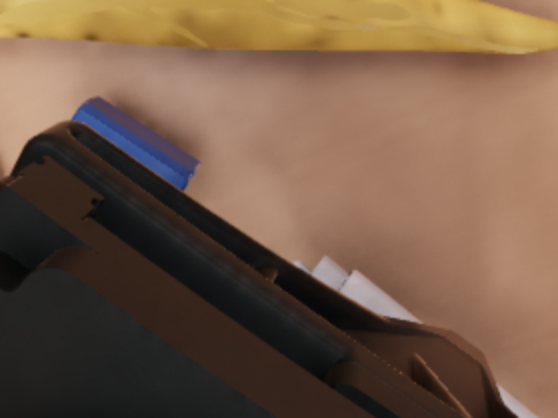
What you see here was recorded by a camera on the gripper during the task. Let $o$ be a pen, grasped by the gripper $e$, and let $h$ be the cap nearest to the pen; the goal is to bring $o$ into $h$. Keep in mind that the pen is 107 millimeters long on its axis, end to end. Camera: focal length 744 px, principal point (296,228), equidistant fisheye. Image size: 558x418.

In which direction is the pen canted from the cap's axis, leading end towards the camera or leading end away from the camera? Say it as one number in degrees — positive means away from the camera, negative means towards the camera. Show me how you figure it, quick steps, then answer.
If it were straight, the pen would be seen about 97° from end-on
It's seen about 89° from end-on
Its back end leans 97 - 89 = 8° towards the camera, so its leading end points away from the camera
Final answer: 8
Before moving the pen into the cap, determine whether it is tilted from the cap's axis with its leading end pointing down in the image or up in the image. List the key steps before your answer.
Leading end at (290,263)
10 mm back along its center line: (322,289)
If it were straight, that would be at (324,285)
The difference has a component of 4.1 px down in the image
At about 4.08 px/mm, that's 4.1 / 4.08 = 1.0 mm
Its back end leans asin(1.0 / 10) = 6° that way, so its leading end points up in the image
Final answer: Up
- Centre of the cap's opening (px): (181,191)
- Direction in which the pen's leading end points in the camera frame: [-0.78, -0.63, 0.04]
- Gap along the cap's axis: 31.9 mm
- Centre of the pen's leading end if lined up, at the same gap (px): (288,263)
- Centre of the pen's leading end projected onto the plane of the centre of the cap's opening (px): (181,190)
